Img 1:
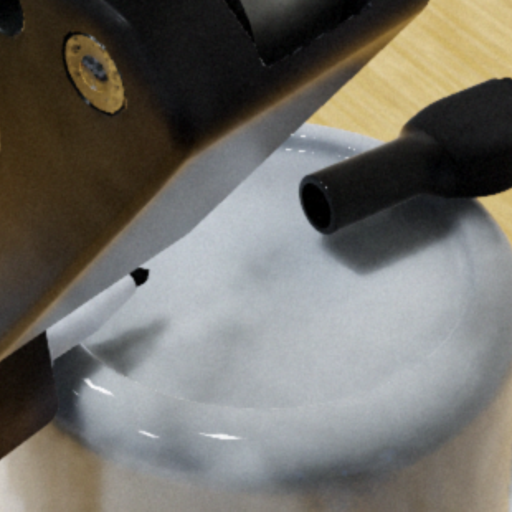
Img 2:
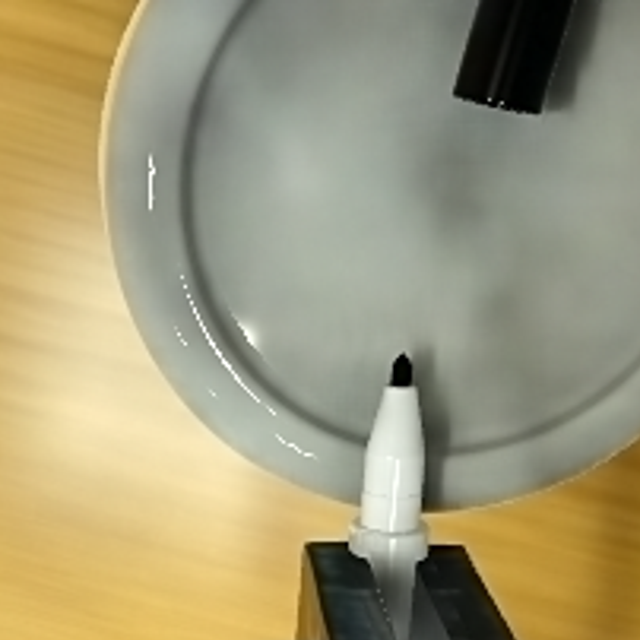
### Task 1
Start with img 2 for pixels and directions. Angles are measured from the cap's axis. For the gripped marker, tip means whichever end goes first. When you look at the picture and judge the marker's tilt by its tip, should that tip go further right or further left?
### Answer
The tip should go further right.

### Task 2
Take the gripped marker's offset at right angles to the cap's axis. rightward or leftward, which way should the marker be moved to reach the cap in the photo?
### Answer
rightward

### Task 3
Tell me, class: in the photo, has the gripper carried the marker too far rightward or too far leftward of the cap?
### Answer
It has carried it too far leftward.

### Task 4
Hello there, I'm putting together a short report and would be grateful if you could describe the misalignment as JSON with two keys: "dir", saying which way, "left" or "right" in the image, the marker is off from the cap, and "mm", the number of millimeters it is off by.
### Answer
{"dir": "left", "mm": 2.3}
